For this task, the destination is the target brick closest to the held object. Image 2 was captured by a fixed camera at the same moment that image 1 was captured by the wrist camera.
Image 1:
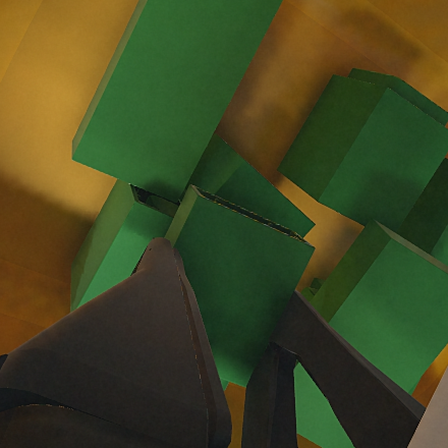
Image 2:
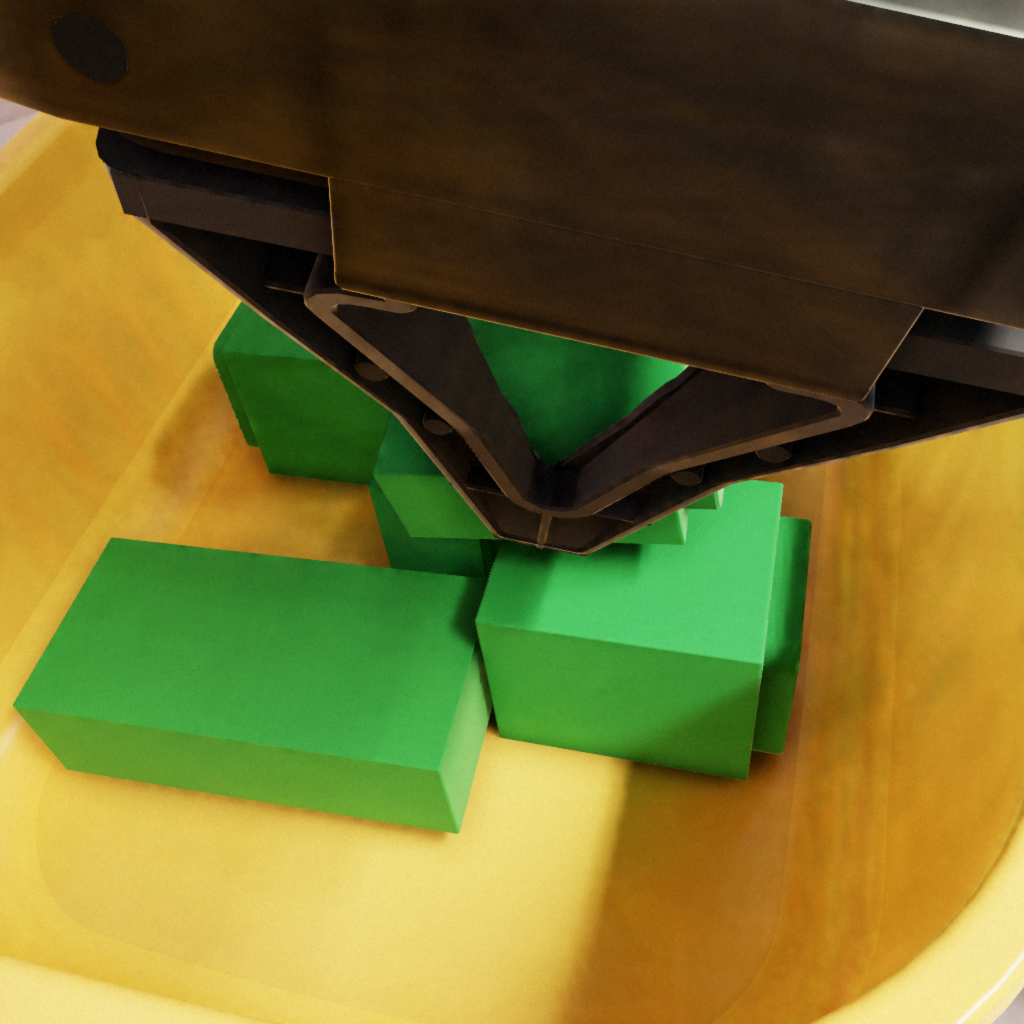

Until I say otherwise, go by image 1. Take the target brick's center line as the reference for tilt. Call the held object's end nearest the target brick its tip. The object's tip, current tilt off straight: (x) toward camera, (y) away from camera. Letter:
y

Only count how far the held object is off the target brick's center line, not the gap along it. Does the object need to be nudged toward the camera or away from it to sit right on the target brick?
Away from it

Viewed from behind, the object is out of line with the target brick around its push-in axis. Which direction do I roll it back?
Clockwise

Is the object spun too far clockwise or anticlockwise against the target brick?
anticlockwise

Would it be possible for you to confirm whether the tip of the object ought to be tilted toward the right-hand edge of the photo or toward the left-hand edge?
It ought to be tilted toward the left-hand edge.

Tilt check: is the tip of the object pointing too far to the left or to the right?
right

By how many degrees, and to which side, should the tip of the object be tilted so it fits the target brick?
1.7° to the left

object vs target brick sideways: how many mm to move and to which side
15.4 mm, left
